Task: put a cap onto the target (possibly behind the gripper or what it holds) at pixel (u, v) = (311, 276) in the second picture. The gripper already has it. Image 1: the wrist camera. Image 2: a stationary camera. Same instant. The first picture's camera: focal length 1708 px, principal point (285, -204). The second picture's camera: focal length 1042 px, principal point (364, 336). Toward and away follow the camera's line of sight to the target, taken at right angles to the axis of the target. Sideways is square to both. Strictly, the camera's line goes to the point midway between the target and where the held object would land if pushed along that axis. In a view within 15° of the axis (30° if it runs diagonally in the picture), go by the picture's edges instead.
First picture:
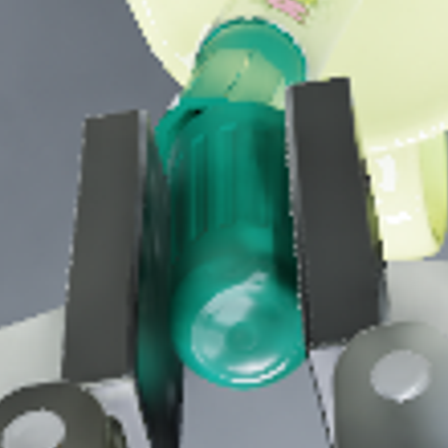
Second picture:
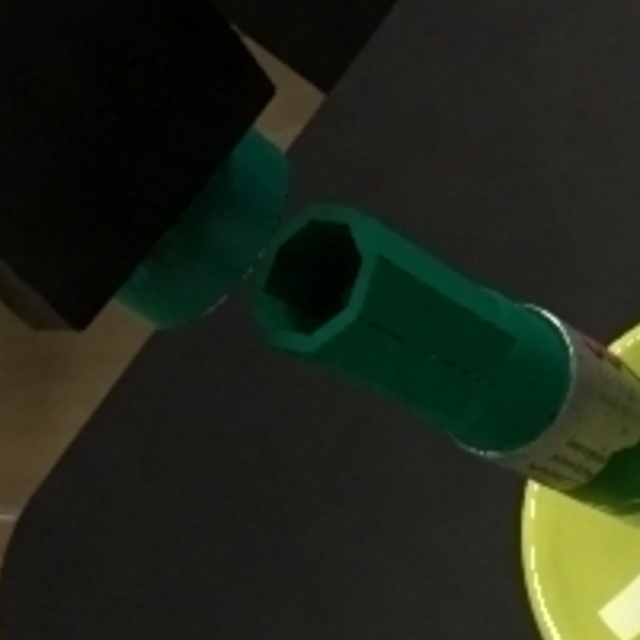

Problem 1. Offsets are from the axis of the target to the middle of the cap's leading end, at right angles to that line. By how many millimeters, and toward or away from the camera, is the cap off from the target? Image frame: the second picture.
6 mm away from the camera.
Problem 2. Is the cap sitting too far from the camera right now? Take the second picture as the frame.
Yes
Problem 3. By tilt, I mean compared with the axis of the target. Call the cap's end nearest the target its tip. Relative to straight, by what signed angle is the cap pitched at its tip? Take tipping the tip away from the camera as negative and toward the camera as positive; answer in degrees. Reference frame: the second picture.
+11.1°
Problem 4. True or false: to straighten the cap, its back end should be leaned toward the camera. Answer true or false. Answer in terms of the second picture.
true
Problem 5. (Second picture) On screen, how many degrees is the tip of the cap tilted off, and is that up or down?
7.4°, down
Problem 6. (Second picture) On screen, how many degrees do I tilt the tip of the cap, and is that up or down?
7.4°, up
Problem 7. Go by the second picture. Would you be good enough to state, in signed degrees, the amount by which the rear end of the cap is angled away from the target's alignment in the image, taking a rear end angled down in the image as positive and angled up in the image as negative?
-7.4°
